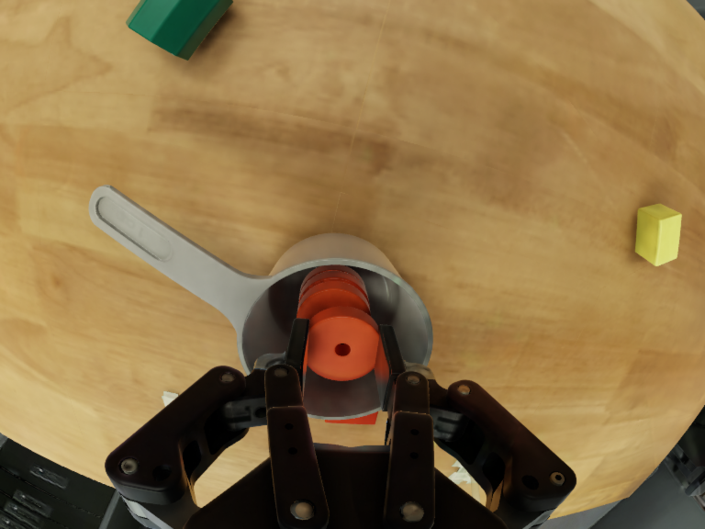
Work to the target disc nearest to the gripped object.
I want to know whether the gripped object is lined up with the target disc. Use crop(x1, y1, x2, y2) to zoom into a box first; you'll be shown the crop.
crop(210, 260, 390, 440)
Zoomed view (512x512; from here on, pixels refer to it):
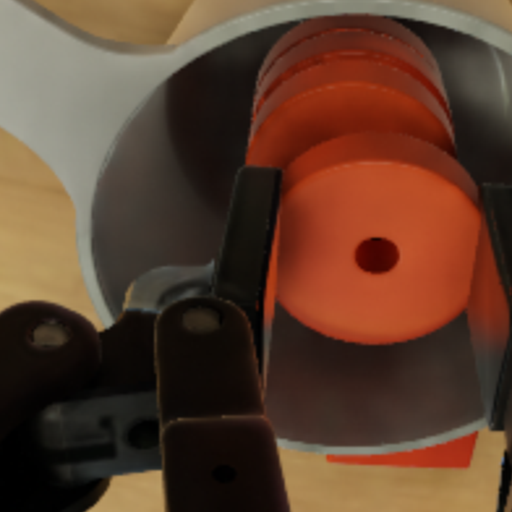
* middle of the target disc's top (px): (352, 179)
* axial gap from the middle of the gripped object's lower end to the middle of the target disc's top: 7.5 mm
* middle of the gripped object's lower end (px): (375, 224)

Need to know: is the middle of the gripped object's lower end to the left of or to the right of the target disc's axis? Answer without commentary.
right
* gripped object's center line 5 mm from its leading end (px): (375, 241)

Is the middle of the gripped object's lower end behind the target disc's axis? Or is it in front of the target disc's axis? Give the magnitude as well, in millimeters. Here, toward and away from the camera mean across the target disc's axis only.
behind, 4.7 mm
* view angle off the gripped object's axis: 34°
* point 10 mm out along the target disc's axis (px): (353, 210)
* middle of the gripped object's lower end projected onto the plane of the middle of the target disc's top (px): (373, 201)
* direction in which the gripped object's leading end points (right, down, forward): [-0.04, -0.38, 0.92]

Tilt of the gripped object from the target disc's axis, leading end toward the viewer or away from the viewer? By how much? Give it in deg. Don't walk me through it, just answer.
toward, 1°
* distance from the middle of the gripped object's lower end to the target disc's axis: 5.9 mm
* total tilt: 2°
